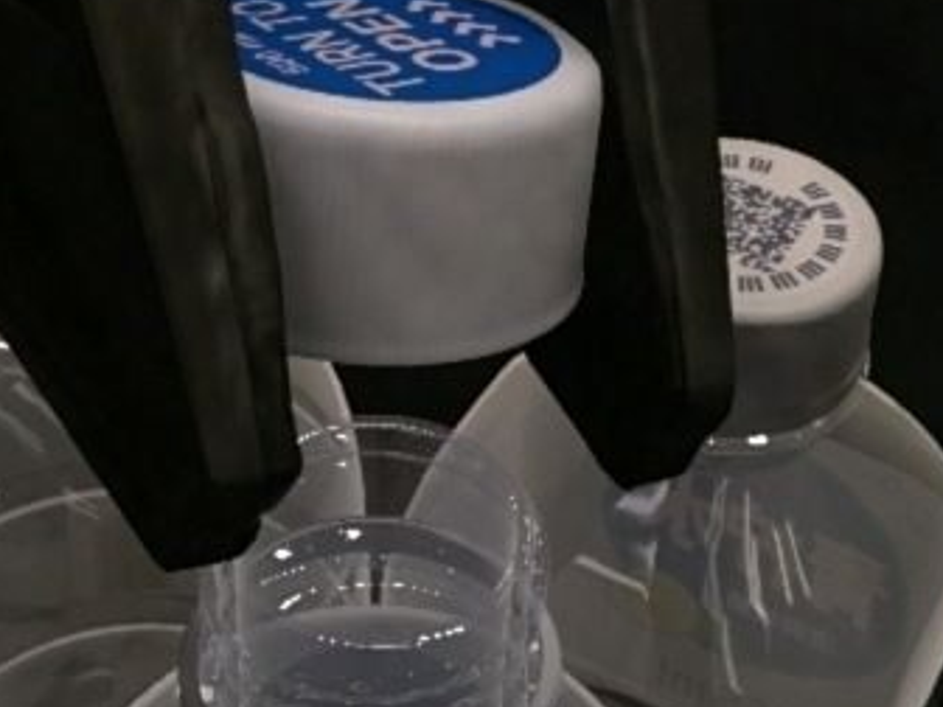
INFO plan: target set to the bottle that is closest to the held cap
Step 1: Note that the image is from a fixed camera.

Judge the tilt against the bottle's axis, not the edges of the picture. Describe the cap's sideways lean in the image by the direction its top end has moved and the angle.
Right, 3.2°
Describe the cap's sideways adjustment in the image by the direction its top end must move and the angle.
Left, 3.2°
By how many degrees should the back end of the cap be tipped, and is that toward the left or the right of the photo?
3.2°, toward the left.
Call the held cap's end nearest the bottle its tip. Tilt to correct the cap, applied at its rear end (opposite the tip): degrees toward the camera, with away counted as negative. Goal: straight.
13.5°
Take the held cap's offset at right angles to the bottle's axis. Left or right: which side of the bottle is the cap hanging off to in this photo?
left
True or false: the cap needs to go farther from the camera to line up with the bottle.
False
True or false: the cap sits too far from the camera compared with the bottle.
True
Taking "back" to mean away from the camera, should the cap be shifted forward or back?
forward
